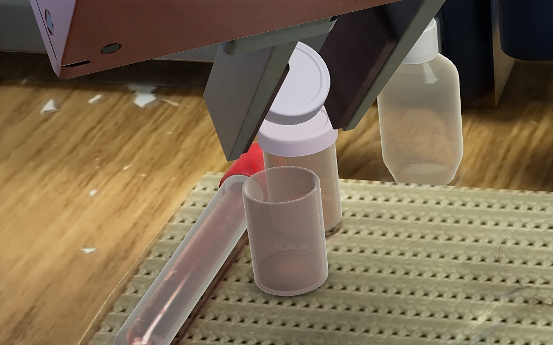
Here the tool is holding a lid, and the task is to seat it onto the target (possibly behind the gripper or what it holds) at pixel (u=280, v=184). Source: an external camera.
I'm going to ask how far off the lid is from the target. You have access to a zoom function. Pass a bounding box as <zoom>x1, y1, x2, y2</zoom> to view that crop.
<zoom>210, 0, 450, 240</zoom>
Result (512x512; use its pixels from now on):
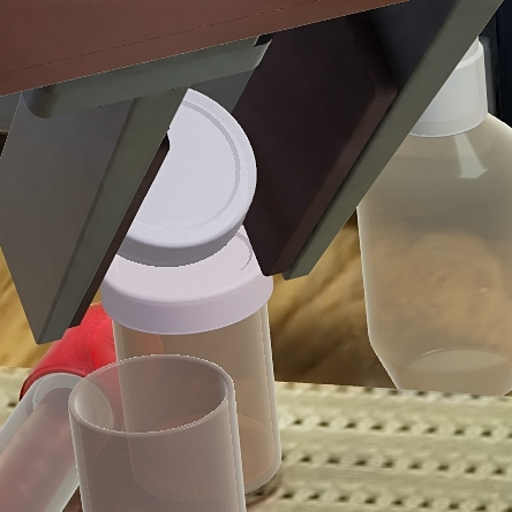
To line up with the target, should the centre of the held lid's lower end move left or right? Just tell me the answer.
left
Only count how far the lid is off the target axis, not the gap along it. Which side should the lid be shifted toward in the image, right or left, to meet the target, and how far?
Left, 3.8 mm
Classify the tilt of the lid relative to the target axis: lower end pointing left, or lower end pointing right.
left
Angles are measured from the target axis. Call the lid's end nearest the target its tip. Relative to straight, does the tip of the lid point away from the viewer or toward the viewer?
away
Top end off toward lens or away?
toward
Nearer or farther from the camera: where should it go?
nearer
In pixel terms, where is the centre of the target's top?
(150, 393)
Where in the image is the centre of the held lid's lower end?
(156, 183)
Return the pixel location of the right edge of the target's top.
(234, 383)
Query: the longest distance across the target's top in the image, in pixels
167 px
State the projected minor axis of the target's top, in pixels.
80 px
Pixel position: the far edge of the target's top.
(146, 353)
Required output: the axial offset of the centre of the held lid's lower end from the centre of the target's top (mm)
27.7 mm
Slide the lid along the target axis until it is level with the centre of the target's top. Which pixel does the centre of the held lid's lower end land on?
(178, 377)
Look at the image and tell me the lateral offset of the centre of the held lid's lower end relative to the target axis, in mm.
5.2 mm
